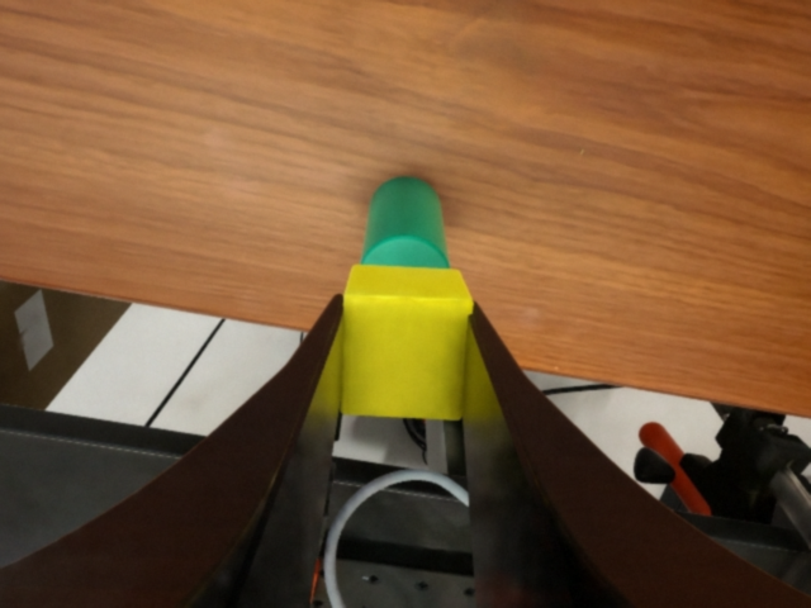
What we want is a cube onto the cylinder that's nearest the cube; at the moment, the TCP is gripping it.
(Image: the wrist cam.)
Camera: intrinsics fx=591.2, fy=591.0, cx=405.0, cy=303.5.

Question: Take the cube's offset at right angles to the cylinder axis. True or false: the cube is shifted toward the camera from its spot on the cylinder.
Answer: True

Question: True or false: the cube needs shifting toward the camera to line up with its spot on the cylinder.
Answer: False

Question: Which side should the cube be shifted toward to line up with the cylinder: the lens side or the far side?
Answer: the far side

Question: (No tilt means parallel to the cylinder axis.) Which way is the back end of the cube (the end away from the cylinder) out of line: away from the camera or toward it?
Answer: Toward it

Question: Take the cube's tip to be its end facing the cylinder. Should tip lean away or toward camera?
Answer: toward
